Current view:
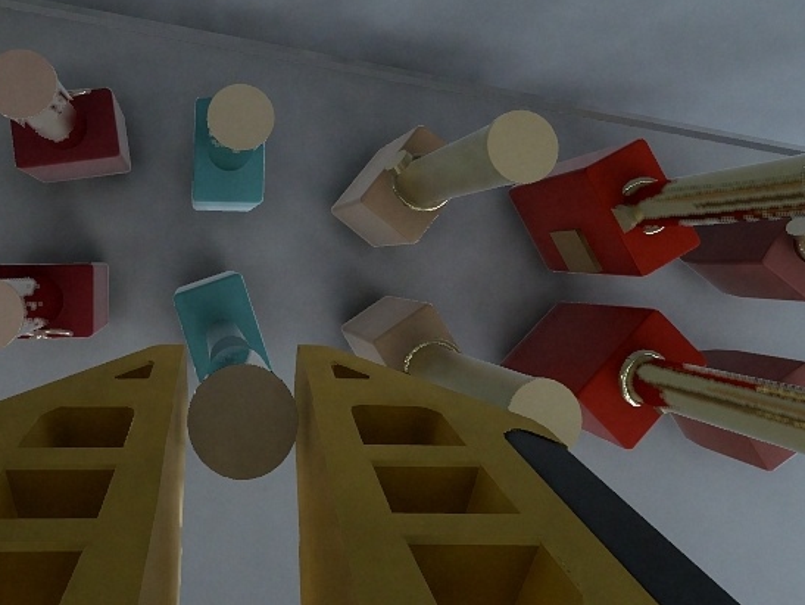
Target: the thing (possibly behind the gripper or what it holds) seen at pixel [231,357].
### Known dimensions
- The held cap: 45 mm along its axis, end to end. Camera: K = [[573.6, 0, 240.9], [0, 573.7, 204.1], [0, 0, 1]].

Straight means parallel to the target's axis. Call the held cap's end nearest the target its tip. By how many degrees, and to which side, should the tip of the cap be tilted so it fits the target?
3° to the left

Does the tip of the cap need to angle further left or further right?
Further left

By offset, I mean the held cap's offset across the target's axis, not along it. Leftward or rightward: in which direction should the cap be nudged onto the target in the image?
Leftward

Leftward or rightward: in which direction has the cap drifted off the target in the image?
Rightward

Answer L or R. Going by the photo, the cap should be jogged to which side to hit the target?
L

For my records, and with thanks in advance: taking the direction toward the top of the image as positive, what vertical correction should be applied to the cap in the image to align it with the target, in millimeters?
+3 mm

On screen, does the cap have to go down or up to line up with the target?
Up

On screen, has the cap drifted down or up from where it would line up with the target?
Down

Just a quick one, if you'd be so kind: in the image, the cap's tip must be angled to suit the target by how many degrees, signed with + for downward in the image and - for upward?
-4°
